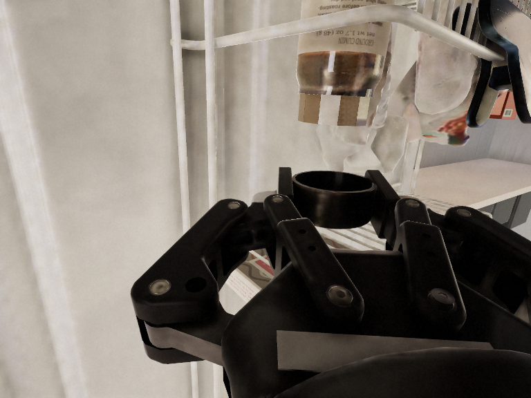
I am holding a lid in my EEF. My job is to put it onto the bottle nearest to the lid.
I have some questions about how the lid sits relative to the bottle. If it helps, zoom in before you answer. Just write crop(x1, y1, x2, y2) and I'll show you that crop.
crop(270, 90, 440, 260)
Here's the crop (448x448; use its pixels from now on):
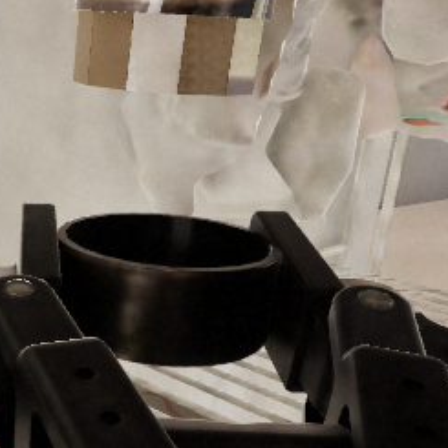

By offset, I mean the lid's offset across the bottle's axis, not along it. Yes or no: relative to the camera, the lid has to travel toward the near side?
No

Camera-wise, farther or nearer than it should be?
Nearer
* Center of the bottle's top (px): (162, 87)
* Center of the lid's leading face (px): (166, 237)
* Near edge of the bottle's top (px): (160, 93)
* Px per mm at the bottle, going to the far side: 0.3
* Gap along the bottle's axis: 27.6 mm
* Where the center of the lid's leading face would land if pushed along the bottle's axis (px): (184, 96)
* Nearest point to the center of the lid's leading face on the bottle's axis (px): (147, 210)
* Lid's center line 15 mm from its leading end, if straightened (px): (157, 307)
